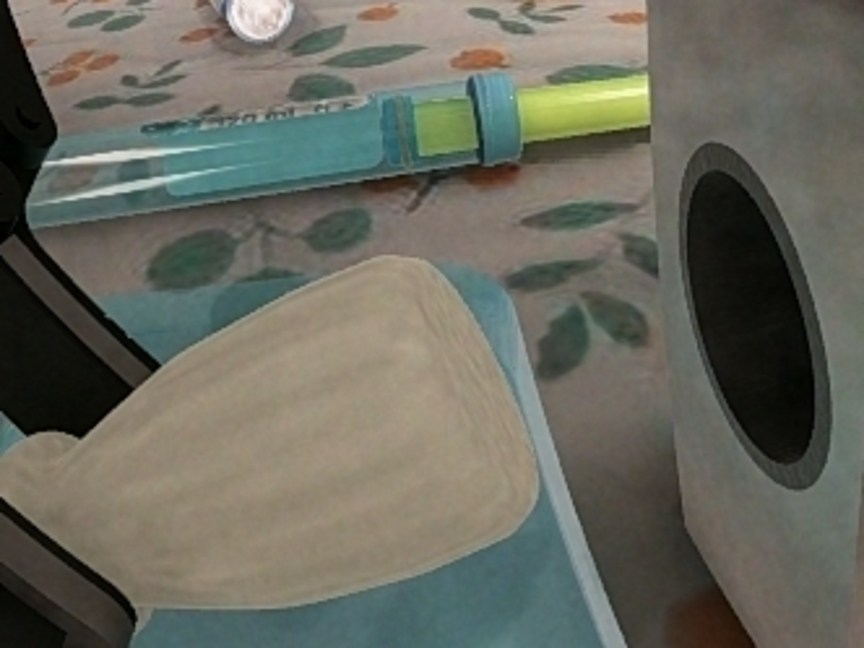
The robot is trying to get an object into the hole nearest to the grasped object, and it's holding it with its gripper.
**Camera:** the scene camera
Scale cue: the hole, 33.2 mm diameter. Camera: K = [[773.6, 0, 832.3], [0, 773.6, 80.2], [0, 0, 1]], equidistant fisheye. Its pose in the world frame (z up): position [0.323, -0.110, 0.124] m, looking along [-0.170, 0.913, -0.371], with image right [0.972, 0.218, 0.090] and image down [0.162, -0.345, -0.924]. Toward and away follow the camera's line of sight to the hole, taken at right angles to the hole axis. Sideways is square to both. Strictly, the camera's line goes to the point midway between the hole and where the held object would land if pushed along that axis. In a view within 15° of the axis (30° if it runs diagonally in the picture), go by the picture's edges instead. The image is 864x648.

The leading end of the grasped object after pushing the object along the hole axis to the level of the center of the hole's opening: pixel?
(740, 322)

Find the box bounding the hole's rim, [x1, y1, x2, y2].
[686, 170, 815, 464]

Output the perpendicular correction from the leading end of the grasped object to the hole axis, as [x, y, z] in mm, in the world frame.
[0.0, 0.0, 0.3]

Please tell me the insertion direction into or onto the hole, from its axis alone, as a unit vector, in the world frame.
[0.74, 0.67, 0.00]

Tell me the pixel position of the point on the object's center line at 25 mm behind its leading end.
(283, 462)

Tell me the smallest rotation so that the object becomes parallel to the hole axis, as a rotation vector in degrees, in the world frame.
[-12, 13, 2]

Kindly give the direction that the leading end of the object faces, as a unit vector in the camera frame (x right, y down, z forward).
[0.86, -0.38, 0.33]

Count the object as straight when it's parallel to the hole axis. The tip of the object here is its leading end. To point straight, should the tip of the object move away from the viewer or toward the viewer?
away

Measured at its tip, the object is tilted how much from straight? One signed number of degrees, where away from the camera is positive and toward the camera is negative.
-14°

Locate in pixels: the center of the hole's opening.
(740, 320)

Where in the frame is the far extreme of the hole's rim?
(699, 330)

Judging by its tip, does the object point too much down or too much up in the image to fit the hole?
up

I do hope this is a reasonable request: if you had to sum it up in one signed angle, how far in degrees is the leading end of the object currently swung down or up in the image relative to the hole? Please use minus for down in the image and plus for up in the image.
+12°

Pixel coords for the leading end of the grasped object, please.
(479, 380)
